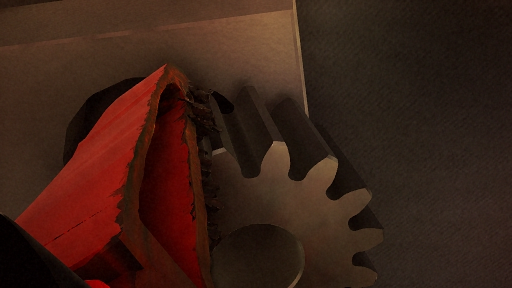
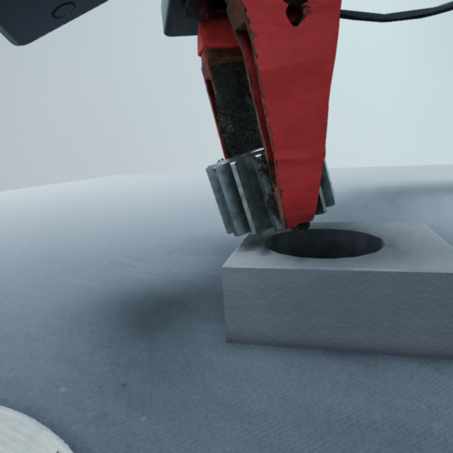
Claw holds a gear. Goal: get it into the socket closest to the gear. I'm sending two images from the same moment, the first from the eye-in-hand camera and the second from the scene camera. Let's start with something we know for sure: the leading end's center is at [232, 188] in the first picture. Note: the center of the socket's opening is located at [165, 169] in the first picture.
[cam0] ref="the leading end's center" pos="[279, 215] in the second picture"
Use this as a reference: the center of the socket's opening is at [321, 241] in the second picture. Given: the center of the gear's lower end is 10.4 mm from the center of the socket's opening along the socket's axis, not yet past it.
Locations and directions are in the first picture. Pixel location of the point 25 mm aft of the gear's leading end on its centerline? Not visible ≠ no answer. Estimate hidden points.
[256, 264]
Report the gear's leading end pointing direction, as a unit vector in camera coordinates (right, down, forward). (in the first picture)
[-0.18, -0.41, 0.89]
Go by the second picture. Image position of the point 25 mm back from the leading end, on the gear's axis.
[260, 150]
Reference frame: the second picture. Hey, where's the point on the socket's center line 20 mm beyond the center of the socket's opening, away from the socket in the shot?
[321, 188]
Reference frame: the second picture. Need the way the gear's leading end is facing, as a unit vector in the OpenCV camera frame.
[0.30, 0.93, 0.22]
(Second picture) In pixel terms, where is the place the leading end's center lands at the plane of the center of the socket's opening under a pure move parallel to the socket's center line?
[280, 241]
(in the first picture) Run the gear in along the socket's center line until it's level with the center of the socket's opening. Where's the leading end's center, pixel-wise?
[236, 159]
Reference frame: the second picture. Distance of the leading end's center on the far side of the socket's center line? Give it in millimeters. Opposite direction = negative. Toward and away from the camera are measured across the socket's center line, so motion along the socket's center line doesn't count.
0.1
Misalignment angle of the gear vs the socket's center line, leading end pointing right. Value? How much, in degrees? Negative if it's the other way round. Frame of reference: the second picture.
14
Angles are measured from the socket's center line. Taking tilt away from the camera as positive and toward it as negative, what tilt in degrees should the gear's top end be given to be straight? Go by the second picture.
+4°
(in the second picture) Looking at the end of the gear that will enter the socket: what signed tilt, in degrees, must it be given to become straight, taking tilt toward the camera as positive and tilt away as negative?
4°
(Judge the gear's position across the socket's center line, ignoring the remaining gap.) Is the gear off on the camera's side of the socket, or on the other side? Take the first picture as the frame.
the camera's side
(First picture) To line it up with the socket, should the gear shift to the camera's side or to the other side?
the other side
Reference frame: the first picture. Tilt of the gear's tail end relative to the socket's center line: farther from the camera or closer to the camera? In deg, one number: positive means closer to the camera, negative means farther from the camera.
10
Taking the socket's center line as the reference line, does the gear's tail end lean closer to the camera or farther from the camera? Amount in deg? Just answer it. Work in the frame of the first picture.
closer, 10°
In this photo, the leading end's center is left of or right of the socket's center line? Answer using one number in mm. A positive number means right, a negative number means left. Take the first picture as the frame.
14.1
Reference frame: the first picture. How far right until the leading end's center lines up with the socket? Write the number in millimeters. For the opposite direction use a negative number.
-14.1
